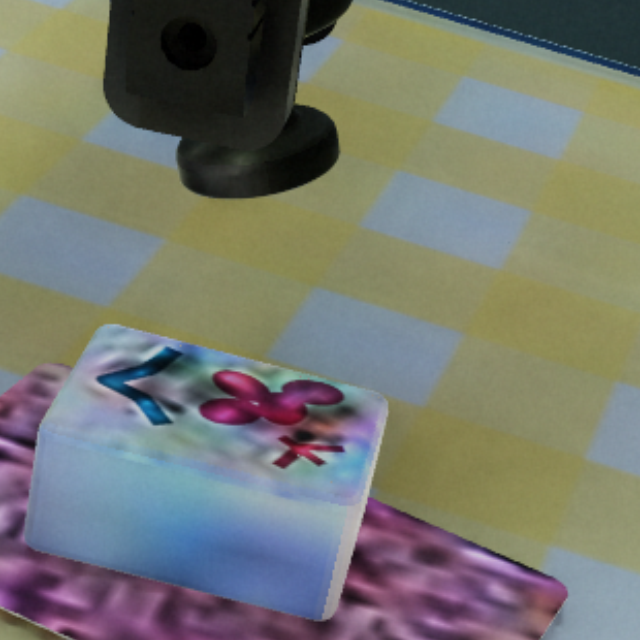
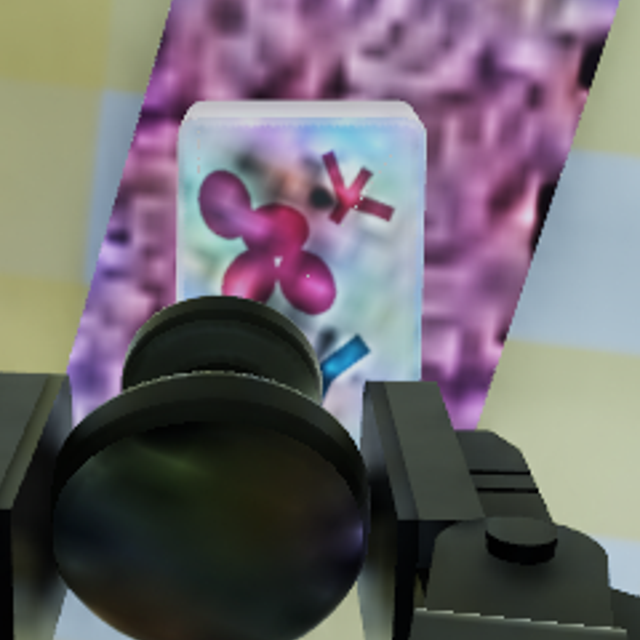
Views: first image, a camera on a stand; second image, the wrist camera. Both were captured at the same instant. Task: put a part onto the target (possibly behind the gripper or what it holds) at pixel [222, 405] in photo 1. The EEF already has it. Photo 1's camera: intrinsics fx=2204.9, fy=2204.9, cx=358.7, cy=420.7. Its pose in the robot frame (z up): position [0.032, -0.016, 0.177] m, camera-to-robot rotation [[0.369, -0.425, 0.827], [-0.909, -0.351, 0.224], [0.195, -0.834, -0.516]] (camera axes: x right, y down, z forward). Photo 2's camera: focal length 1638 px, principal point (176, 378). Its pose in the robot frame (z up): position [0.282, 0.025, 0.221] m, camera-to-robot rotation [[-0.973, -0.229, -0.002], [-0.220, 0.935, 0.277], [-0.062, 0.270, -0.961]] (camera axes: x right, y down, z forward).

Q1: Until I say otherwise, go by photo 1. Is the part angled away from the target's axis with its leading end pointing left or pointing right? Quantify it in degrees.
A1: right, 19 degrees
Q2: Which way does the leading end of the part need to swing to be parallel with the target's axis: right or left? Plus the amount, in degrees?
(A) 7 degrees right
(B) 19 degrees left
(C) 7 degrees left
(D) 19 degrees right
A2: B
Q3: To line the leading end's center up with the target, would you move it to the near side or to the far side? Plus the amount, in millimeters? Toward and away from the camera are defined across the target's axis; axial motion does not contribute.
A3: near side, 8.5 mm
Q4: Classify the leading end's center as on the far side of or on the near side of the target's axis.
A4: far side
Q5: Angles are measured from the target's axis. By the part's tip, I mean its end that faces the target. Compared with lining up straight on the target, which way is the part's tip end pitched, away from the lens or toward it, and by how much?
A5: Toward the lens, 2°
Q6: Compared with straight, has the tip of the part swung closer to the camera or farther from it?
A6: closer
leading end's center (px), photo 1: (260, 168)
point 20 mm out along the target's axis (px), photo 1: (248, 275)
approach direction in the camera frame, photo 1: [-0.20, 0.83, 0.52]
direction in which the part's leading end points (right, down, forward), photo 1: [0.13, 0.87, 0.48]
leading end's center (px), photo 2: (222, 376)
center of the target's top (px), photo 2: (298, 292)
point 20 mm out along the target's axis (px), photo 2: (300, 332)
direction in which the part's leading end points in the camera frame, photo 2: [0.05, -0.57, 0.82]
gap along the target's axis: 31.2 mm
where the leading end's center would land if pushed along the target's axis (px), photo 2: (231, 308)
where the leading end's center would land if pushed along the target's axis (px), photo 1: (220, 372)
